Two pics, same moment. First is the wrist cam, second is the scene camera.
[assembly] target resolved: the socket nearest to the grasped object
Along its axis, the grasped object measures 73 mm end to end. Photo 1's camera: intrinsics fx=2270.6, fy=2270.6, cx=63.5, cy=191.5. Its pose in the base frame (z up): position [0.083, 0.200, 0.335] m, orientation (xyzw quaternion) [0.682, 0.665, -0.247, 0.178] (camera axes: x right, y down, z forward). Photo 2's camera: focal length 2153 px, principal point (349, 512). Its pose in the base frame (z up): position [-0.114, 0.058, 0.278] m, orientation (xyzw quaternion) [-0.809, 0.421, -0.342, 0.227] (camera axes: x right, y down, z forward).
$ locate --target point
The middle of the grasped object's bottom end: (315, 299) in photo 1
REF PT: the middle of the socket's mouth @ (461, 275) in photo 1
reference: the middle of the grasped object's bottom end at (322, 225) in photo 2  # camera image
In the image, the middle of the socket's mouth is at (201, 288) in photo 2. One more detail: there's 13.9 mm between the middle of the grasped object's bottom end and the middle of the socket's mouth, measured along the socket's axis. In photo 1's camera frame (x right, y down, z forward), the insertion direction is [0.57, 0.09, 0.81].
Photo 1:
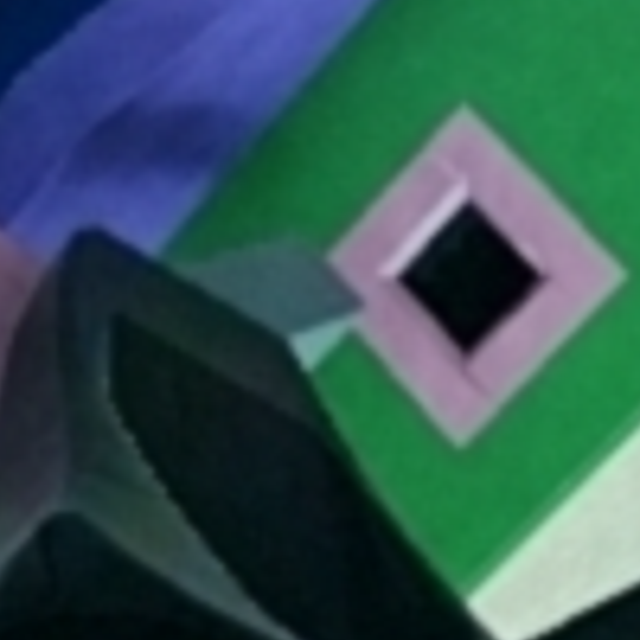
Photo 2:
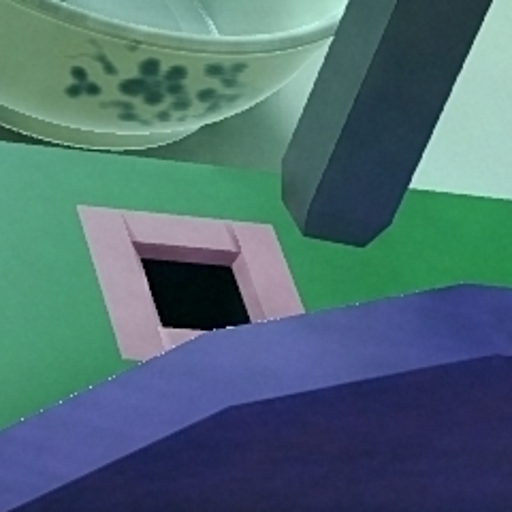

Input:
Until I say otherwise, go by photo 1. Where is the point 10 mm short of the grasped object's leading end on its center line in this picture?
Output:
(270, 315)

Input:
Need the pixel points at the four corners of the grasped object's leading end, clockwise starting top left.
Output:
(312, 237), (374, 301), (318, 362), (258, 298)

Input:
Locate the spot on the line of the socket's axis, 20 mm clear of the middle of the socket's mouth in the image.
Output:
(367, 263)

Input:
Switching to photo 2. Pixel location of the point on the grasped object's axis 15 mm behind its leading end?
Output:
(375, 102)

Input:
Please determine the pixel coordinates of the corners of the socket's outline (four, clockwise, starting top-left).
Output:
(135, 244), (238, 254), (266, 332), (161, 323)

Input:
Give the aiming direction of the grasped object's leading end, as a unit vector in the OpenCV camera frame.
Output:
[-0.37, 0.78, 0.50]

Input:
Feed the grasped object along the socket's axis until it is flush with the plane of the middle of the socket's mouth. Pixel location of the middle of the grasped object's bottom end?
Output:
(278, 318)

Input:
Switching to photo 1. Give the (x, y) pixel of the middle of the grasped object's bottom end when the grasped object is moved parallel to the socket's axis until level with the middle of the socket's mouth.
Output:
(382, 306)

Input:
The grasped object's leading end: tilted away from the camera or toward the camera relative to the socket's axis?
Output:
away

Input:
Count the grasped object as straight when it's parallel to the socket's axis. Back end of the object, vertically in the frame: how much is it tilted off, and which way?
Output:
11°, down

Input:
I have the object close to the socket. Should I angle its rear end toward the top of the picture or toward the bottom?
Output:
Top

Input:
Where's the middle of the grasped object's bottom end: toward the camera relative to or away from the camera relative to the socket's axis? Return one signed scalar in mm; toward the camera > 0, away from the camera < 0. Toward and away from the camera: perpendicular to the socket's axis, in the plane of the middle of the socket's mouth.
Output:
-8.3
